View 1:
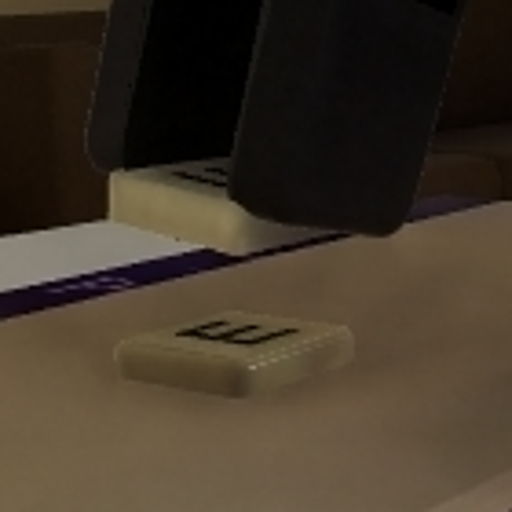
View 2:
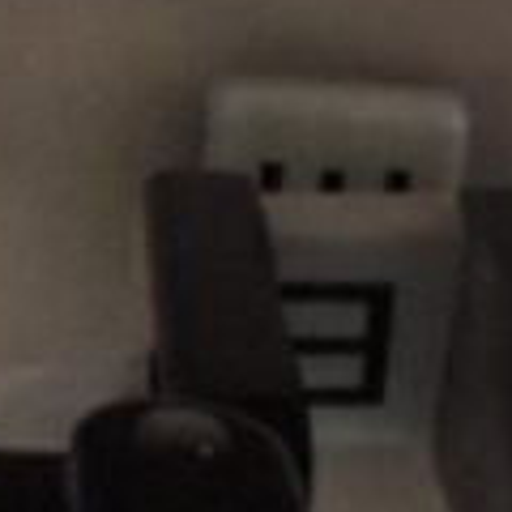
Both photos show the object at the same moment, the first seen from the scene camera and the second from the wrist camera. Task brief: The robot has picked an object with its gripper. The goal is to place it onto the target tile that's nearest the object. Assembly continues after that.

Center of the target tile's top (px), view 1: [232, 332]
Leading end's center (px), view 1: [230, 223]
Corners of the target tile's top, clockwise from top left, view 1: [106, 340], [226, 308], [359, 325], [240, 362]
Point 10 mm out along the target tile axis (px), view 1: [229, 238]
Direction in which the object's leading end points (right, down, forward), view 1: [-0.03, 0.88, 0.48]
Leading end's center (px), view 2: [324, 299]
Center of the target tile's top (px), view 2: [329, 213]
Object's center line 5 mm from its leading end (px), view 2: [332, 342]
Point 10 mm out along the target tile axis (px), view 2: [326, 292]
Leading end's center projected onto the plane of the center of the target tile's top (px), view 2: [328, 208]
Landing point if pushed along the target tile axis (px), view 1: [234, 332]
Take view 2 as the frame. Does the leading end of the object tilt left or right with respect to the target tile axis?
Left
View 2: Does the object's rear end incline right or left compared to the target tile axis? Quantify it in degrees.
Right, 8°
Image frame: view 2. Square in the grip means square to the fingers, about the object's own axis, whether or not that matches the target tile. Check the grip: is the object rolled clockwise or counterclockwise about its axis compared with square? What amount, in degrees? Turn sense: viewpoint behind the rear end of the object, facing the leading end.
Counterclockwise, 3°
